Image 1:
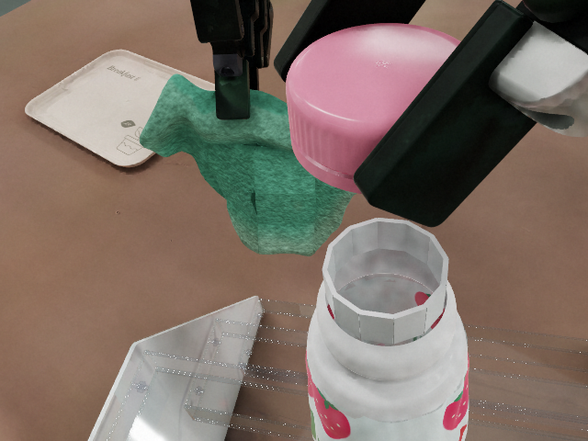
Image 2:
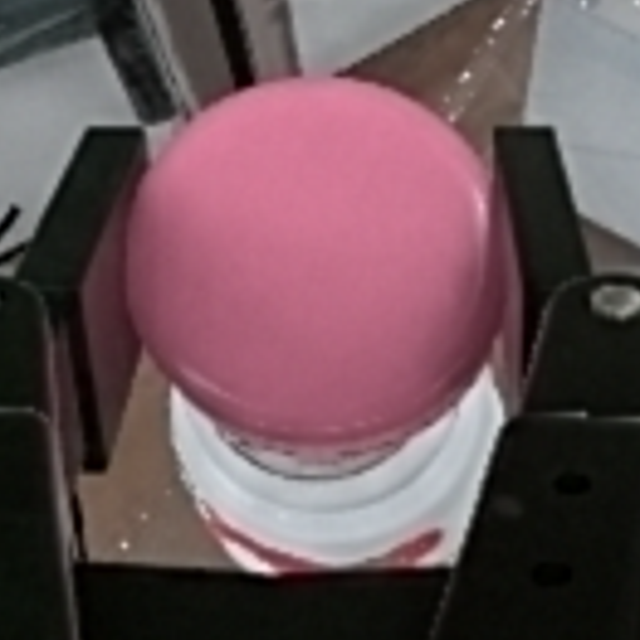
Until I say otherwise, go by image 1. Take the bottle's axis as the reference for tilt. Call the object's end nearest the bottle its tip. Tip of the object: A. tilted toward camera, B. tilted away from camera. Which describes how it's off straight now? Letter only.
A
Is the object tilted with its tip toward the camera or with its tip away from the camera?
It's tilted 2° with its tip toward the camera.
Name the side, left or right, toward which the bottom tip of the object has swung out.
left
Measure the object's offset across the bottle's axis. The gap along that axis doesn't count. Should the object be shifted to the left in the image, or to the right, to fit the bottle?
It should be shifted to the right.
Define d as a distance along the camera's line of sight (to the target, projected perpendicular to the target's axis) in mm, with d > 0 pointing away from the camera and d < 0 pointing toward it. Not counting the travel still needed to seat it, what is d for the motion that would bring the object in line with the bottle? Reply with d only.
-5.1
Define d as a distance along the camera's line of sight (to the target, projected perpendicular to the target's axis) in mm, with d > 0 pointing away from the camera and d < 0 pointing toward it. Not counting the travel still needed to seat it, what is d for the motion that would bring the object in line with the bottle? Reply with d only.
-5.1
